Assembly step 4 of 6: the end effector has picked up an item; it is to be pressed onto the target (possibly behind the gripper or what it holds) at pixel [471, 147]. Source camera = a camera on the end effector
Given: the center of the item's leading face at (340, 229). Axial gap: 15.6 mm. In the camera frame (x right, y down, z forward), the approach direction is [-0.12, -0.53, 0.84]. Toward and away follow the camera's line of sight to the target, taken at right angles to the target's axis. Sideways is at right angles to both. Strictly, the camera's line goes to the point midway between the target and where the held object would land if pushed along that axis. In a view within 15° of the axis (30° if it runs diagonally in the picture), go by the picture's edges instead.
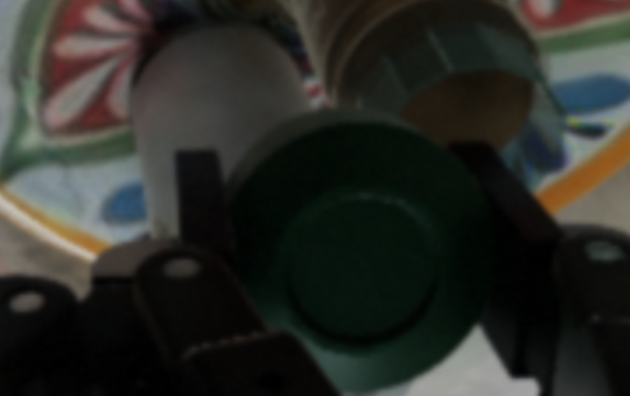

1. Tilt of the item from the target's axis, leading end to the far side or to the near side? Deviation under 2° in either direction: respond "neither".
far side
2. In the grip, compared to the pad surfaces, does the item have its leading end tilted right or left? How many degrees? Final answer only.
right, 2°
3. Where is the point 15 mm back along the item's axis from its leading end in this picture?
(358, 262)
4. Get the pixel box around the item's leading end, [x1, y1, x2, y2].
[214, 105, 464, 348]
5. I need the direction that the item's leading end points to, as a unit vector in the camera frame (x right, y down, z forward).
[-0.06, -0.17, 0.98]
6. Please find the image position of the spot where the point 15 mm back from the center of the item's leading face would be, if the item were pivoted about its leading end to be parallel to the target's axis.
(363, 297)
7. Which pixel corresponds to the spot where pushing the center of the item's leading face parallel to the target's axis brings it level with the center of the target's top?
(321, 170)
